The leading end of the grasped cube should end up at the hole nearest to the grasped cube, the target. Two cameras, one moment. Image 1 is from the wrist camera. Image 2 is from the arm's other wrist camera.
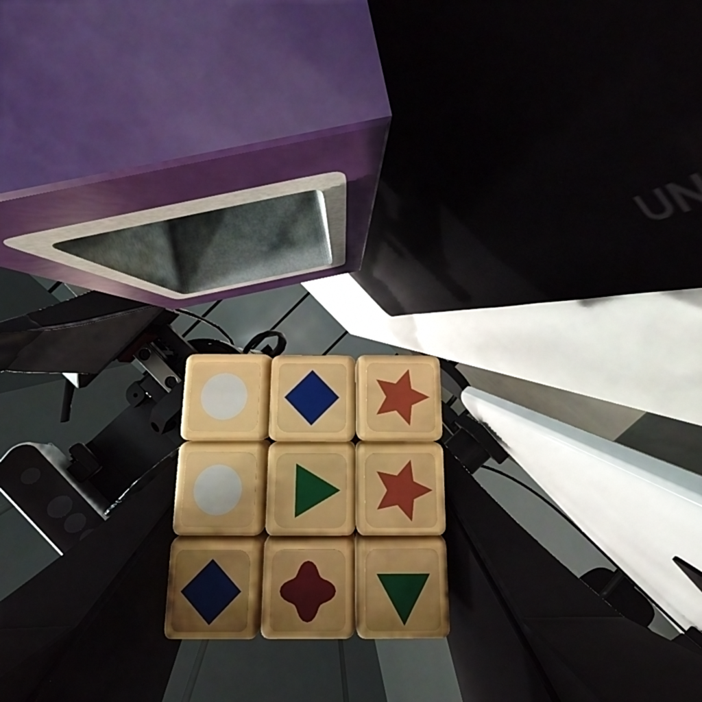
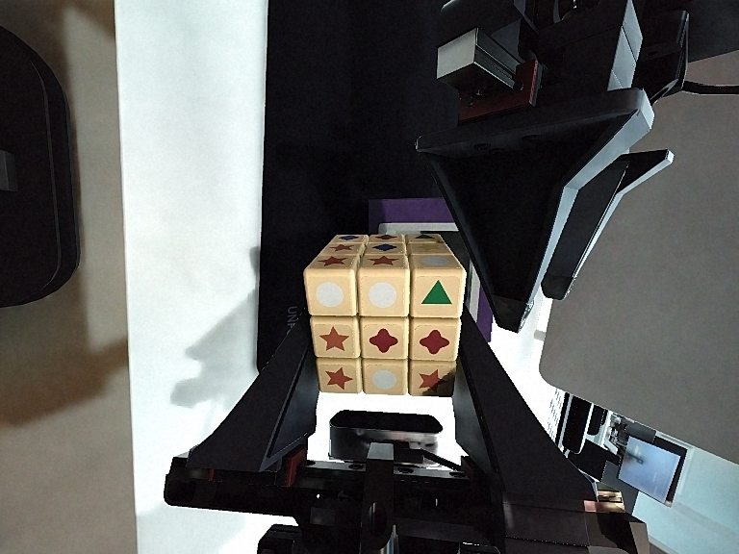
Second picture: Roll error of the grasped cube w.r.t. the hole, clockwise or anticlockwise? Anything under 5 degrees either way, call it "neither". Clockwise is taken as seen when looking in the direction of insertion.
neither

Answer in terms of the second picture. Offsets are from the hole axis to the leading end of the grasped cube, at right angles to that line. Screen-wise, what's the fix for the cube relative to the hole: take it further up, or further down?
Take it further down on the screen.

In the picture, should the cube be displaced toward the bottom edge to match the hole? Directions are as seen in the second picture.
Yes

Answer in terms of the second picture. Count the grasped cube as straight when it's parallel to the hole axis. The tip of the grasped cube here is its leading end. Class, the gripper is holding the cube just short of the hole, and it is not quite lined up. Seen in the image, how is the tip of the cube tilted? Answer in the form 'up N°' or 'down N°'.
up 9°

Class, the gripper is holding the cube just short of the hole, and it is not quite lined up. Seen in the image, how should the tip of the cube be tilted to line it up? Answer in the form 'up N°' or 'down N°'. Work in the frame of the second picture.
down 9°

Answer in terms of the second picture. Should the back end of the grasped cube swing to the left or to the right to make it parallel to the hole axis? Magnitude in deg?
12 degrees left
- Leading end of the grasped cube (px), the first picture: x=322, y=366
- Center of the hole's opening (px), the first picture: x=232, y=257
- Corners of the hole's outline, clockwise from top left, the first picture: x=42, y=244, x=322, y=187, x=332, y=264, x=183, y=295
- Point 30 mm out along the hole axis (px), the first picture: x=253, y=354
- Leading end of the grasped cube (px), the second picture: x=387, y=281
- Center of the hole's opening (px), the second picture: x=426, y=273
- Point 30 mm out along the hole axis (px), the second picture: x=421, y=284
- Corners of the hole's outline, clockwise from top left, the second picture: x=385, y=230, x=475, y=230, x=468, y=318, x=385, y=310
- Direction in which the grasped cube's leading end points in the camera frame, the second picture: [0.09, -0.38, 0.92]
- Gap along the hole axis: 3.8 cm
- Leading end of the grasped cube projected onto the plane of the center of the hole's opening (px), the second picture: x=399, y=269
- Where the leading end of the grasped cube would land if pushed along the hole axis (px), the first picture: x=296, y=246

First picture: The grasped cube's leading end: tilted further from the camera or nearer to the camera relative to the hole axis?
Further

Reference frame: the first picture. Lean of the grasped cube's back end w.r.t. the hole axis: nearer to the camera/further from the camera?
Nearer
